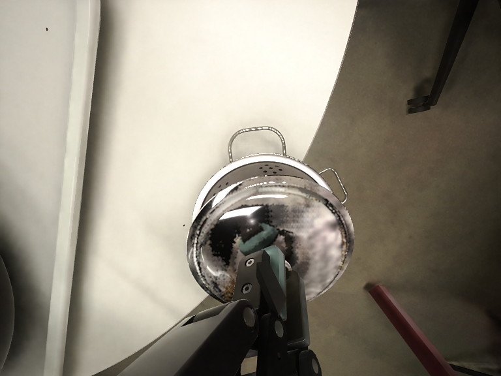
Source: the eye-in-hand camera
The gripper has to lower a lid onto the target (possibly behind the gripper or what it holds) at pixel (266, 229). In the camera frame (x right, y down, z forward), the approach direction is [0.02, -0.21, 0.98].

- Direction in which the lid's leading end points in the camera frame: [-0.06, -0.42, 0.91]
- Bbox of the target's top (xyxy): [191, 154, 342, 295]
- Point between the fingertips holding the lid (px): x=274, y=267
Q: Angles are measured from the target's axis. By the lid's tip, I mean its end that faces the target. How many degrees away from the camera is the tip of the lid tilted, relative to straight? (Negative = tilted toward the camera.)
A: -13°
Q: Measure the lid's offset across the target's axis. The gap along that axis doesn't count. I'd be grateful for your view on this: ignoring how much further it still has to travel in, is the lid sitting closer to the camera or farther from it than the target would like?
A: farther
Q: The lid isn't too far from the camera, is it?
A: Yes, it is.
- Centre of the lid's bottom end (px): x=271, y=251
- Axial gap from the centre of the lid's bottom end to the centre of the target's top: 23.6 mm
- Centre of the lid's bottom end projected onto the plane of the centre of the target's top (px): x=269, y=235
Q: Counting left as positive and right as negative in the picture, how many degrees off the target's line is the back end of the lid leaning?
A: -3°
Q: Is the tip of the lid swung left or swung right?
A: It's swung left.
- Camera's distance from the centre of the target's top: 17.3 cm
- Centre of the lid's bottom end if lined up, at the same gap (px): x=267, y=244
